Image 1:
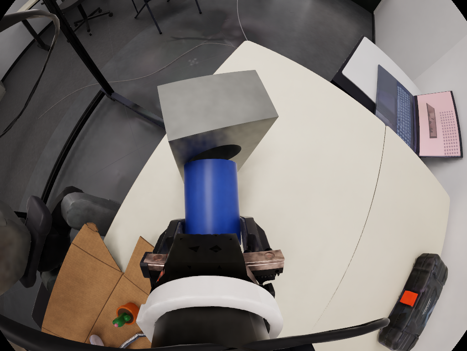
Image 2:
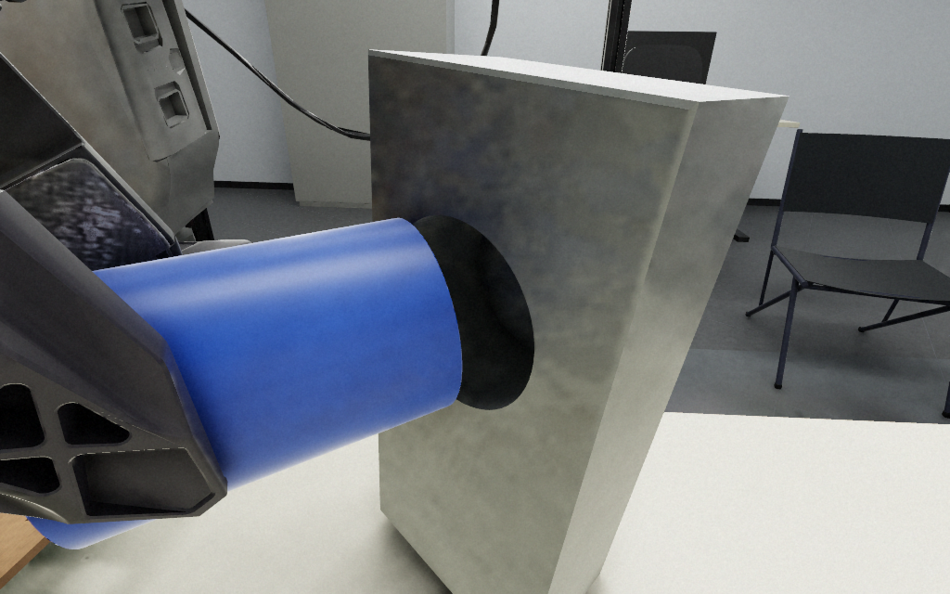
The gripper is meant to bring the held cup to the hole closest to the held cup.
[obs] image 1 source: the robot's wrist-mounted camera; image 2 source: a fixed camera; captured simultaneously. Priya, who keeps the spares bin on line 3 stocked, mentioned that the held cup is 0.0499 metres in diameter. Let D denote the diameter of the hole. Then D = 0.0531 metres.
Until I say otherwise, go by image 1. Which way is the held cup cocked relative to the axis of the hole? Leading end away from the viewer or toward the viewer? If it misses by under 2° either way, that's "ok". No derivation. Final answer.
ok

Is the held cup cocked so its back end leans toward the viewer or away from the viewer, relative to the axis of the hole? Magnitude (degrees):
Away, 1°

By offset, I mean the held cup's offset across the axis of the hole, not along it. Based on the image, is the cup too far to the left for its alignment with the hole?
Yes

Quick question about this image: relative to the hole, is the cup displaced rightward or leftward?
It's displaced leftward.

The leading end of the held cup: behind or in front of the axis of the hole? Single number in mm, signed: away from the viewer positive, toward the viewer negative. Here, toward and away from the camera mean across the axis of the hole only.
-1.1

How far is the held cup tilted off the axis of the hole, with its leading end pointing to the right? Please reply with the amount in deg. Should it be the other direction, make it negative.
15

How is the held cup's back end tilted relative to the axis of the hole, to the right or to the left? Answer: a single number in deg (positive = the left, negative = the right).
15
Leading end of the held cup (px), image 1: [210, 165]
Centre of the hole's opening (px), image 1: [215, 157]
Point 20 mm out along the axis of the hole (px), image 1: [221, 176]
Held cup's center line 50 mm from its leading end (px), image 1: [212, 219]
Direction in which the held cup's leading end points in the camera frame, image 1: [-0.06, -0.98, 0.17]
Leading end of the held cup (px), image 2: [416, 313]
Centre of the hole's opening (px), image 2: [453, 316]
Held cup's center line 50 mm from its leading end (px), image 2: [200, 373]
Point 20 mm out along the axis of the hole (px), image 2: [390, 344]
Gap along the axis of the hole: 6.8 mm
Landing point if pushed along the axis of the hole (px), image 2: [436, 305]
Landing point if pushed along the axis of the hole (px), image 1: [208, 159]

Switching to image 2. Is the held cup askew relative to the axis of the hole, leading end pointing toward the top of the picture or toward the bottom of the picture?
Down

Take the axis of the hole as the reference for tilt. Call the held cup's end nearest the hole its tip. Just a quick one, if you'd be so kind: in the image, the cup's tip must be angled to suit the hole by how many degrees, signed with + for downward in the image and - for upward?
-7°
